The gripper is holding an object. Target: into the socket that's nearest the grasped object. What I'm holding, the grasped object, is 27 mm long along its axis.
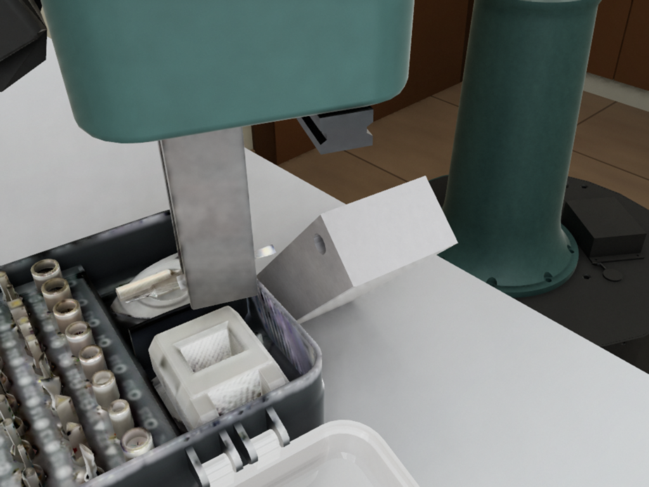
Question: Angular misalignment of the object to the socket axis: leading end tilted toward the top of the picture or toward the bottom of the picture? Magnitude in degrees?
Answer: up, 0.2 deg

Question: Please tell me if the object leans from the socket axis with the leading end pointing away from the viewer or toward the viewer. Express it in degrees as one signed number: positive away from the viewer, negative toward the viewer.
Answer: -18.7

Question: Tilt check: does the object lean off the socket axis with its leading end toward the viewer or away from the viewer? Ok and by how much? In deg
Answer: toward, 18.7 deg
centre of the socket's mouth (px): [319, 244]
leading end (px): [274, 248]
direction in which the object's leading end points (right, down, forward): [0.93, -0.36, 0.11]
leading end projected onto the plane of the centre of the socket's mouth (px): [314, 232]
